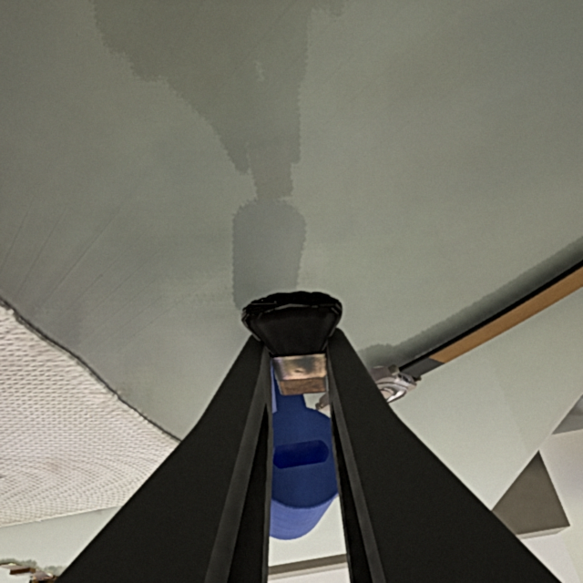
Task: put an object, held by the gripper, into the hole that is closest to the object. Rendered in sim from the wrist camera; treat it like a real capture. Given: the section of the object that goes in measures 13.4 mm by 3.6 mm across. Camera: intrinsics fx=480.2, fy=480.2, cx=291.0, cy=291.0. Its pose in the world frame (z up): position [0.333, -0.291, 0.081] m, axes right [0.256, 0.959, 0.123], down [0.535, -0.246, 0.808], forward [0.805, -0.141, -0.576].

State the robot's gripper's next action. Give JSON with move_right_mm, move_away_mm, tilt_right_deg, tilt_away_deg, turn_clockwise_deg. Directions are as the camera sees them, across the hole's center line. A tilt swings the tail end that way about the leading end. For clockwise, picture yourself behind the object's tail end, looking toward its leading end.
{"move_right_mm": 4.0, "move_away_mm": -8.3, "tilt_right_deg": 10, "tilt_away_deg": 4, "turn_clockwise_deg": -8}

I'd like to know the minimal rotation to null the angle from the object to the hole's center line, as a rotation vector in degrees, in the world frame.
[0, 0, -11]

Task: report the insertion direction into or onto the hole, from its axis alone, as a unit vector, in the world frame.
[0.94, -0.35, 0.00]

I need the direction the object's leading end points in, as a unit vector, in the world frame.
[0.99, -0.17, 0.00]

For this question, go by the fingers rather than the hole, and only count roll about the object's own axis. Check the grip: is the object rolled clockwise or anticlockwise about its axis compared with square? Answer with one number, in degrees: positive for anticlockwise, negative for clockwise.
+1

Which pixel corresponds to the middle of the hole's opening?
[300, 453]

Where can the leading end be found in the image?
[304, 389]

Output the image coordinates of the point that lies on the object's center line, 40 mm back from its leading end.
[289, 301]

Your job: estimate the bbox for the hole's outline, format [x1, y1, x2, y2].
[271, 440, 328, 468]

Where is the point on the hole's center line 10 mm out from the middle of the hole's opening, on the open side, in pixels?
[304, 441]

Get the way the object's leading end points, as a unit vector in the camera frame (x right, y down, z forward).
[0.09, 0.57, 0.82]

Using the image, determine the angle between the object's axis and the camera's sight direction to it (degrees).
24 degrees

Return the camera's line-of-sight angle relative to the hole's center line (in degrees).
19 degrees

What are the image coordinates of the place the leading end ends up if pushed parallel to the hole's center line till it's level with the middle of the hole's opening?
[295, 422]
